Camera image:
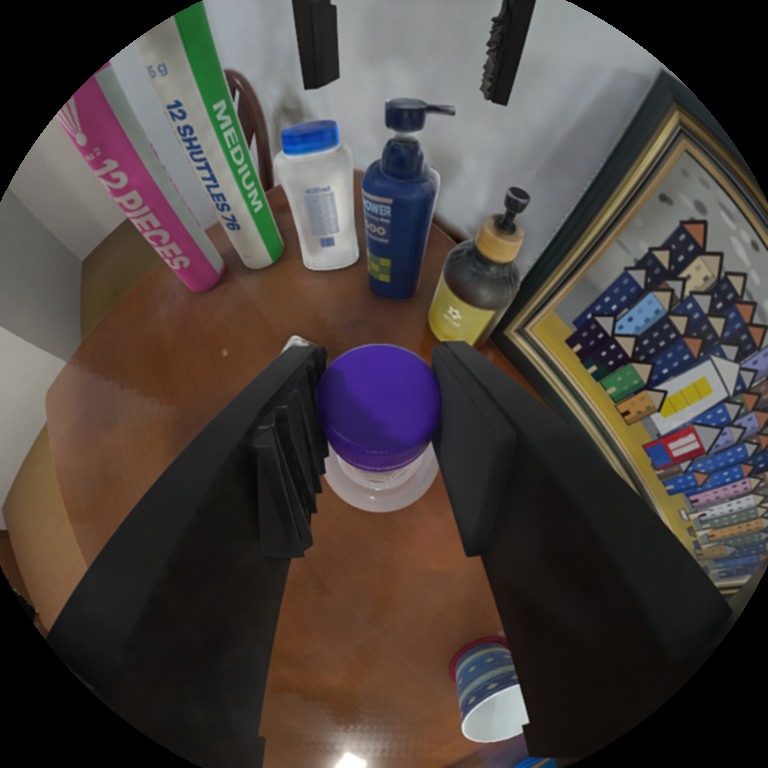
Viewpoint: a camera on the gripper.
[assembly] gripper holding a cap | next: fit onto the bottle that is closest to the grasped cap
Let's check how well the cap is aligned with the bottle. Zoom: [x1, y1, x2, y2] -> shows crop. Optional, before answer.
[310, 370, 490, 550]
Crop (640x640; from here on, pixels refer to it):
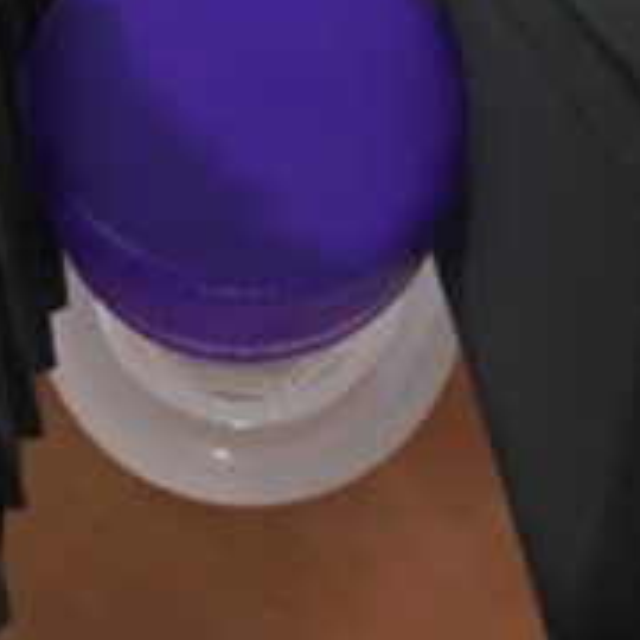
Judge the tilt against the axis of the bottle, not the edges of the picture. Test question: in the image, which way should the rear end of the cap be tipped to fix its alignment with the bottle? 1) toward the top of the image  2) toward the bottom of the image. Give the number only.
2
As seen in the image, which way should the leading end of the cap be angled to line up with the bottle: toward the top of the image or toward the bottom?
top
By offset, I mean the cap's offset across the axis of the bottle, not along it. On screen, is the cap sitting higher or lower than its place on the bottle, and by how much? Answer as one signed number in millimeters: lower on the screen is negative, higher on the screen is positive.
+5.1 mm
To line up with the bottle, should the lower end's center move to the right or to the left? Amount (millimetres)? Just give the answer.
0.3 mm left
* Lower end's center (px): [247, 182]
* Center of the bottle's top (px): [243, 252]
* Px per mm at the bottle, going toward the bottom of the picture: 12.1
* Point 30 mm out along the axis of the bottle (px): [237, 200]
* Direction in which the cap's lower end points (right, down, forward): [-0.01, 0.53, 0.85]
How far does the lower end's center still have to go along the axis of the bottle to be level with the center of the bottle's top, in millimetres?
Can't tell exactly when looking along the axis: about 2 to 13 mm. A side view would help.
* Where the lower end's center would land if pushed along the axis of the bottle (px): [247, 191]
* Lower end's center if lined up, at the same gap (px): [243, 247]
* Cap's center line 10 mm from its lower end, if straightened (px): [245, 159]
